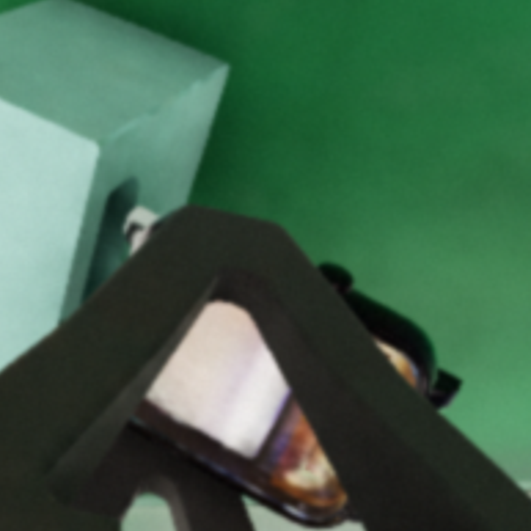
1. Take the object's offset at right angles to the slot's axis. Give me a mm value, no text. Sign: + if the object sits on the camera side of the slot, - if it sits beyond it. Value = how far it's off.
5.0

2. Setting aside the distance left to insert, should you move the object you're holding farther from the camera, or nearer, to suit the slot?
Farther

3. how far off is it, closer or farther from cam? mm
closer, 5.0 mm
